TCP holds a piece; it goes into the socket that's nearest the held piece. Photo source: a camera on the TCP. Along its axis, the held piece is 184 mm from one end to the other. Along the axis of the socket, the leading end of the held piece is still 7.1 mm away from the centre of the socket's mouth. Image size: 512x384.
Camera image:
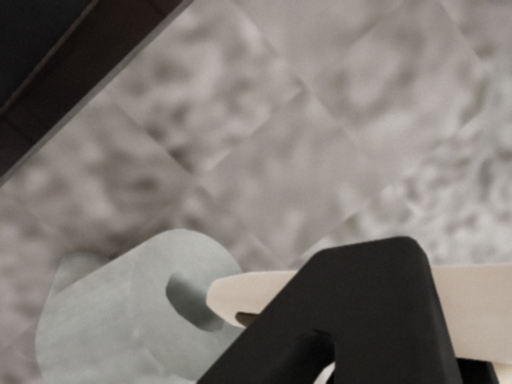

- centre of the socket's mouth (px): [197, 302]
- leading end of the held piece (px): [215, 302]
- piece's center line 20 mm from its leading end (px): [304, 305]
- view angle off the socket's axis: 40°
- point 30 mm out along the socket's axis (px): [320, 250]
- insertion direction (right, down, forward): [-0.67, 0.37, 0.64]
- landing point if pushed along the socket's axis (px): [190, 312]
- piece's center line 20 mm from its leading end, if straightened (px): [300, 268]
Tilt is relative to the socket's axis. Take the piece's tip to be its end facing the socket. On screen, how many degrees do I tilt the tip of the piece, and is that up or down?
15°, down
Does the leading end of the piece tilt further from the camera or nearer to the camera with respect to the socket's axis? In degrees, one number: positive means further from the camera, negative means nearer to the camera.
5
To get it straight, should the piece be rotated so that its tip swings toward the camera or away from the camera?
Toward the camera
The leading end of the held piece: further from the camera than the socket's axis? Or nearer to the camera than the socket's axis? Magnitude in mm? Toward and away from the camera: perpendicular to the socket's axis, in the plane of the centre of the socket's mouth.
2.2 mm nearer
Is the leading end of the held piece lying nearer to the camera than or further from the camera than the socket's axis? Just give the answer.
nearer
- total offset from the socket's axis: 2.5 mm
